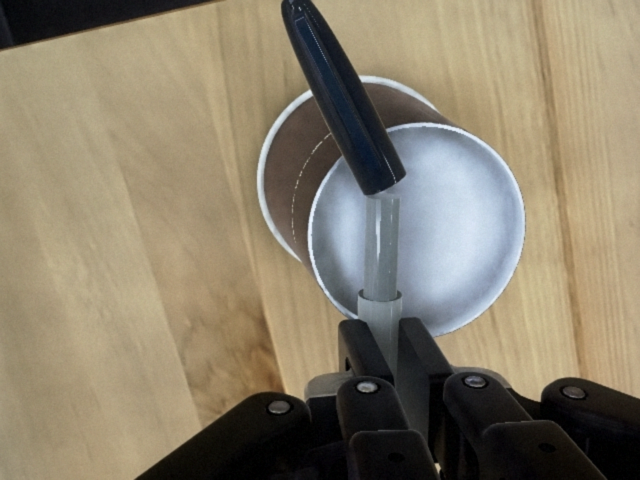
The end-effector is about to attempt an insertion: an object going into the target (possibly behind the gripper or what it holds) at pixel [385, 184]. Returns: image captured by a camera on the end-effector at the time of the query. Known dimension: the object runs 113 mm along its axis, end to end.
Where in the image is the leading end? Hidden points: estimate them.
[383, 196]

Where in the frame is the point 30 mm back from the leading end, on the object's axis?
[379, 305]

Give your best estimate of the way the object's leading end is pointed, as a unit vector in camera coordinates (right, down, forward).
[0.01, -0.97, -0.25]

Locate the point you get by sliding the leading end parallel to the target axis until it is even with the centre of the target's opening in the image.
[378, 187]

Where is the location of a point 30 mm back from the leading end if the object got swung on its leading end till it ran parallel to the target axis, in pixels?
[432, 292]
